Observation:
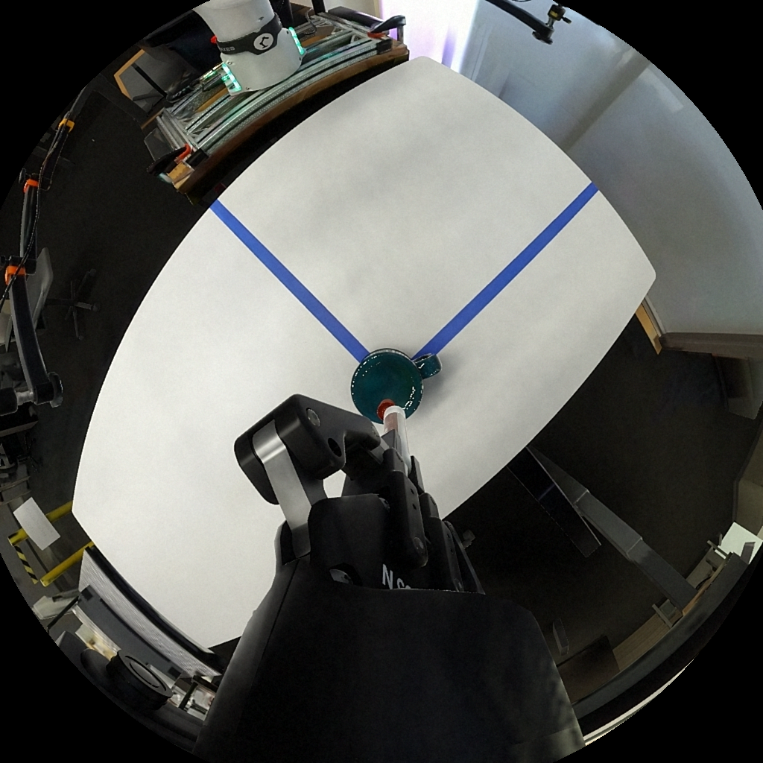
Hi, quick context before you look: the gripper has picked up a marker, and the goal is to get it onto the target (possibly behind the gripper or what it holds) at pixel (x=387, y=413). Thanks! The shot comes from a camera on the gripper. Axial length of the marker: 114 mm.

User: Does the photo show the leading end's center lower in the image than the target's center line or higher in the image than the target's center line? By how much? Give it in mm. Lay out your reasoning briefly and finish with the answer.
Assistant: Leading end at (394, 415), target at (387, 413)
Gap along the axis ≈ 12.0 mm
Pushed straight on, it lands at (394, 412)
Its miss has a component of 1.0 px toward the top of the picture
Scale that way ≈ 1.09 px/mm
Offset = 1.0 / 1.09 = 0.9 mm
So: higher, 0.9 mm

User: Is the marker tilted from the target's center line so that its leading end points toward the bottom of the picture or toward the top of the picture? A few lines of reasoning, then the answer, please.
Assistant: Leading end at (394, 415)
20 mm back along its center line: (394, 423)
If it were straight, that would be at (394, 422)
The difference has a component of 1.9 px toward the bottom of the picture
At about 1.23 px/mm, that's 1.9 / 1.23 = 1.5 mm
Its tail end leans asin(1.5 / 20) = 4° that way, so its leading end points toward the top of the picture
So: up
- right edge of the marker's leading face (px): (405, 415)
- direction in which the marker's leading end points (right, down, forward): [0.03, -0.21, 0.98]
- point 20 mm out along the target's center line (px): (386, 419)
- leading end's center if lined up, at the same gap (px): (387, 416)
